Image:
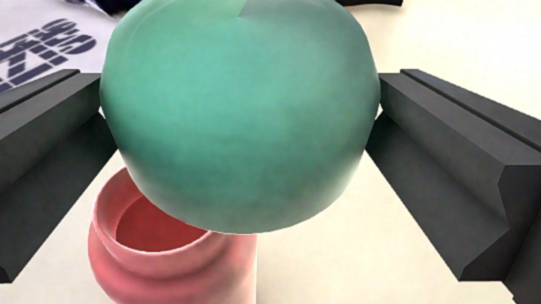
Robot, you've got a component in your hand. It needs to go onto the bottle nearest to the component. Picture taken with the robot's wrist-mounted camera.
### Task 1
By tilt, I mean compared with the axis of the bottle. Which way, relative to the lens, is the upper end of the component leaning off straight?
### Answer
Toward the lens
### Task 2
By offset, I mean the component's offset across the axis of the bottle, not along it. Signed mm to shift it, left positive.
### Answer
31.9 mm
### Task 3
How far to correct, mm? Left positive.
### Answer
31.9 mm
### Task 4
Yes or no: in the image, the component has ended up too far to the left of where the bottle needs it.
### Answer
No
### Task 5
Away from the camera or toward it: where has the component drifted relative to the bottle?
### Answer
Toward it
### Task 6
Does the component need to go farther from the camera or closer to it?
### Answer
Farther from the camera, by 11.0 mm.
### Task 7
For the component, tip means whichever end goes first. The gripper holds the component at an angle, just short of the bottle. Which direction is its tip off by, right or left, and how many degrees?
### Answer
Right, 1.5 degrees
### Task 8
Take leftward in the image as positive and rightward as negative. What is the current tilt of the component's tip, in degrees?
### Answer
-1.5°
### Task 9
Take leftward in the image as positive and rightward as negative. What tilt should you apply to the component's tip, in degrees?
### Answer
1.5°
